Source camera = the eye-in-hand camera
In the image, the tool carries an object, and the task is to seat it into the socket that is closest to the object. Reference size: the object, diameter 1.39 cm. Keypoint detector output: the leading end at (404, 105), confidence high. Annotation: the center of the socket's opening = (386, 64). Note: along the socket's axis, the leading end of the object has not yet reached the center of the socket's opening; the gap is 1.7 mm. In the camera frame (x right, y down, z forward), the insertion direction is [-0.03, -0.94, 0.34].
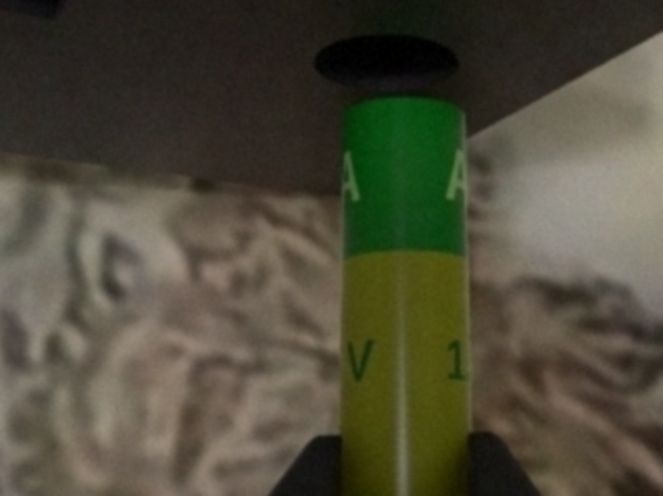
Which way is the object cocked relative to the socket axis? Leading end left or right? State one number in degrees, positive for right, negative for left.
0
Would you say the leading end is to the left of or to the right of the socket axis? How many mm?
2.0 mm right
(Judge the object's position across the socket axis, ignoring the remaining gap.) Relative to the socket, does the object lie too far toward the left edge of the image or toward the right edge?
It lies too far toward the right edge.
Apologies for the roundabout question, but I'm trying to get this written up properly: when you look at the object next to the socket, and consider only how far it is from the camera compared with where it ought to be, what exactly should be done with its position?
Move it closer to the camera
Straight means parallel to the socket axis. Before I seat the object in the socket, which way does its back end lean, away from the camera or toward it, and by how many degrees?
Away from the camera, by 2 degrees.
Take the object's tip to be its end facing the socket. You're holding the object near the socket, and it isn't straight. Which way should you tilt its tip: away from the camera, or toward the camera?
away
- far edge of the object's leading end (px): (404, 124)
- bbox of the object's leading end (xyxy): [343, 85, 464, 124]
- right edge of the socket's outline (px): (458, 64)
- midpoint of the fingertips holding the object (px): (405, 480)
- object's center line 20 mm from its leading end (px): (404, 278)
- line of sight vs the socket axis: 67°
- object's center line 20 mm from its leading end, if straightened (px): (406, 277)
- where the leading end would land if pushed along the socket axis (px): (404, 92)
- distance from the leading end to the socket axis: 8.4 mm
